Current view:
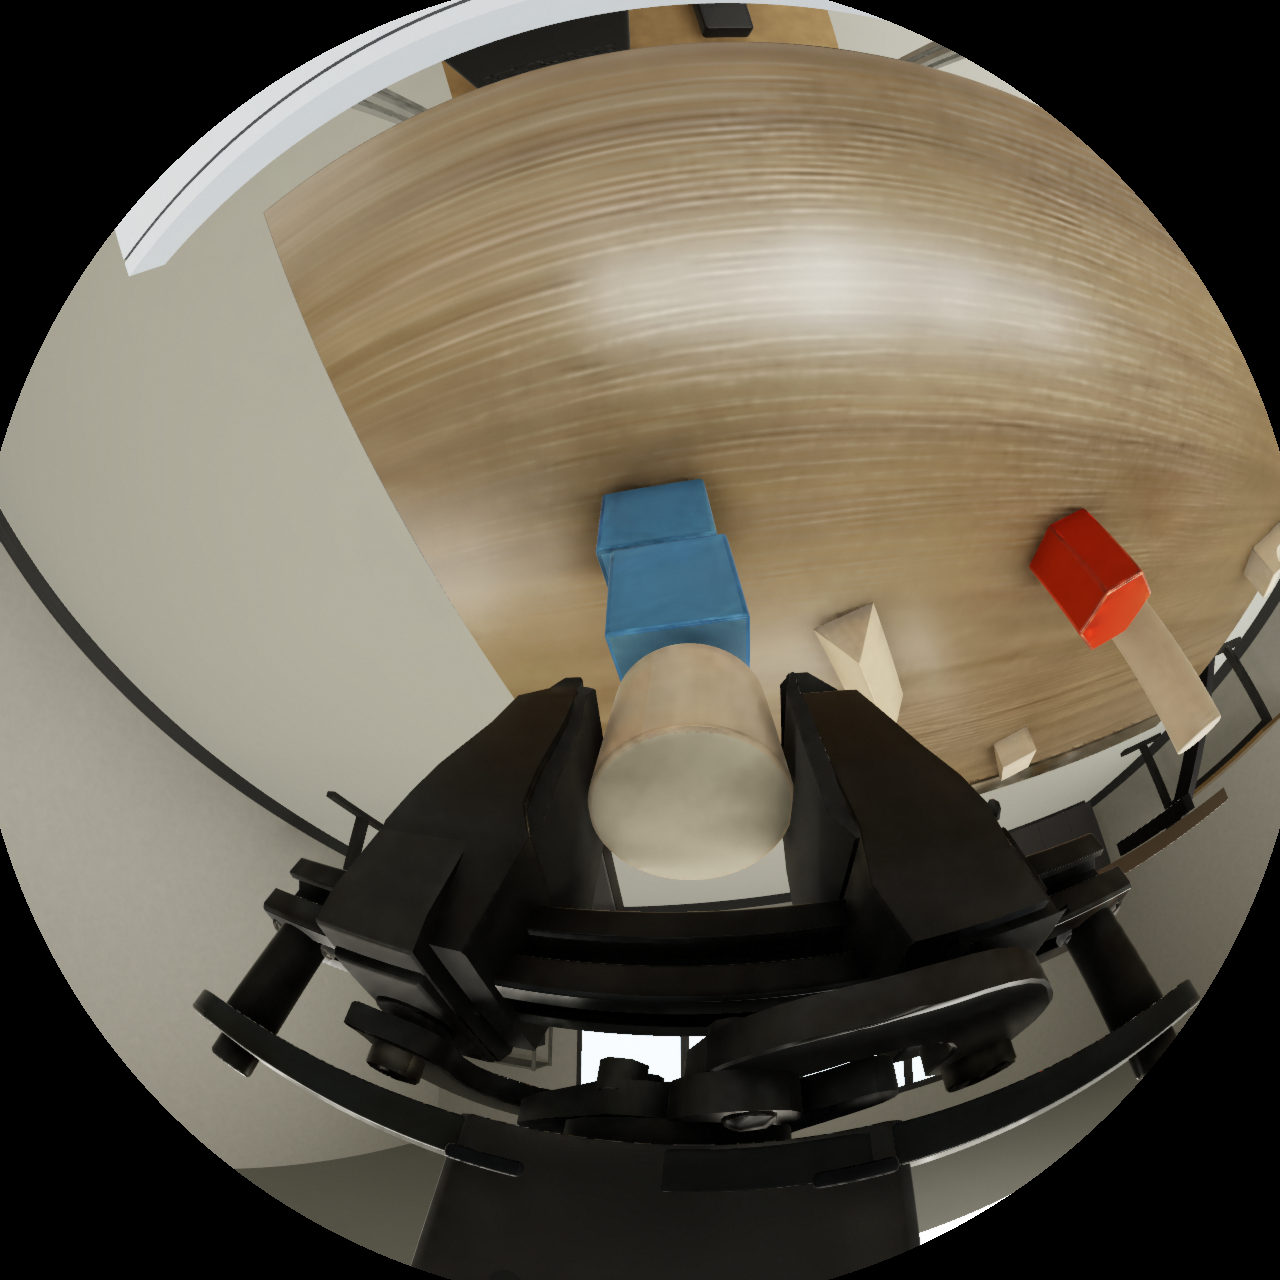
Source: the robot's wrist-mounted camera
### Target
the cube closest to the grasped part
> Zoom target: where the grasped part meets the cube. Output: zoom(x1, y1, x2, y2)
zoom(480, 530, 870, 920)
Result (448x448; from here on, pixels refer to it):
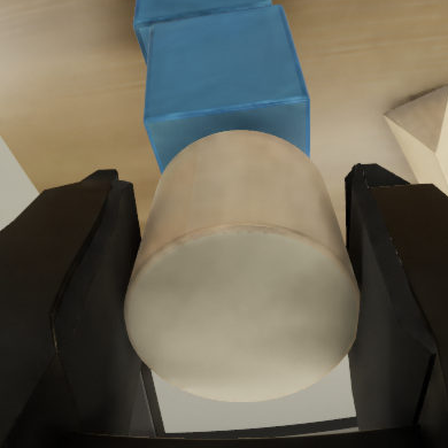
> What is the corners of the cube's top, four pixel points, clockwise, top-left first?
[139, 119], [311, 97], [311, 194], [172, 211]
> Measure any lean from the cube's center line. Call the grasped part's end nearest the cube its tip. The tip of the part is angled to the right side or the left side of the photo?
It is angled to the right side.
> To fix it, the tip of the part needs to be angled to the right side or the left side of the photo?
It needs to be angled to the left side.
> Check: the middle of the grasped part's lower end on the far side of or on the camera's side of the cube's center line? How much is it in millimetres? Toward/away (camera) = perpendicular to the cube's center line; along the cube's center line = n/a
camera's side, 3 mm
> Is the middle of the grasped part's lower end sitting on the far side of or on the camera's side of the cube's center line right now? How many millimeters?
camera's side, 3 mm
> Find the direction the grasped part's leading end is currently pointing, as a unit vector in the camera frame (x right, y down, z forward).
[0.10, -0.35, 0.93]
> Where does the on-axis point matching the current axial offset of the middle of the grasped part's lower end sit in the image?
[239, 219]
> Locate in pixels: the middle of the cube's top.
[234, 161]
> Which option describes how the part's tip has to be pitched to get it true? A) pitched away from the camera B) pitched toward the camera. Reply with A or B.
B
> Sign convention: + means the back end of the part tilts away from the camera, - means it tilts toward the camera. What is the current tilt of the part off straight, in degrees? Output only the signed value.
-27
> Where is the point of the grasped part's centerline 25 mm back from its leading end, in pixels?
[241, 307]
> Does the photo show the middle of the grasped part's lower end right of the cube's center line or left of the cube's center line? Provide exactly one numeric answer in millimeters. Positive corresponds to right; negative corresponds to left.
1
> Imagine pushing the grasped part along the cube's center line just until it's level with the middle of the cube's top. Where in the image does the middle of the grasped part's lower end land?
[236, 152]
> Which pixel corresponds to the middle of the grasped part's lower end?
[241, 210]
